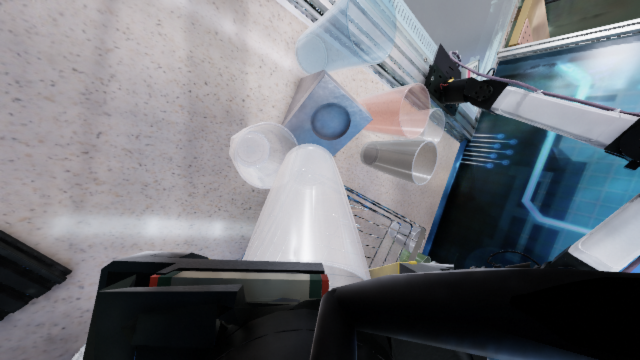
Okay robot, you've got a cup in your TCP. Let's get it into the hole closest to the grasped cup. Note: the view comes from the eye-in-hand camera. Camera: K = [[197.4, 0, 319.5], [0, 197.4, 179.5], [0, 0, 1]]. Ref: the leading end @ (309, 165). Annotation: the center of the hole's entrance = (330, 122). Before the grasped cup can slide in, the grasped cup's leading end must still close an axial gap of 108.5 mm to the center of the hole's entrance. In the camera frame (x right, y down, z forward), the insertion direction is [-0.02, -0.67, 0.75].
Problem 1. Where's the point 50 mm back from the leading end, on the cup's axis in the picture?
(308, 195)

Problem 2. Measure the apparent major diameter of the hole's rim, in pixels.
40 px

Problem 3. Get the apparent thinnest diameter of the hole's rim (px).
37 px

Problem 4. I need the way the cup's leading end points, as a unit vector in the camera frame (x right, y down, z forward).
[-0.02, -0.62, 0.78]

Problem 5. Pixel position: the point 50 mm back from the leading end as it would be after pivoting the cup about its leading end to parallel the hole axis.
(308, 197)

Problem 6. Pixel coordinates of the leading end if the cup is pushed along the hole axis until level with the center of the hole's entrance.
(311, 123)

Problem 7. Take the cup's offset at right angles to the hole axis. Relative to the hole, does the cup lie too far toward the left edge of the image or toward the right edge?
It lies too far toward the left edge.

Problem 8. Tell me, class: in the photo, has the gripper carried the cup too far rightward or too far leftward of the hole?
It has carried it too far leftward.

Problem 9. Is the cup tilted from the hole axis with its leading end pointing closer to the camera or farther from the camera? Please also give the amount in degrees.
farther, 3°

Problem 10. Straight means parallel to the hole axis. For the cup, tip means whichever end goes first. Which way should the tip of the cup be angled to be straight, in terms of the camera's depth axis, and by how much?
Toward the camera, 3°
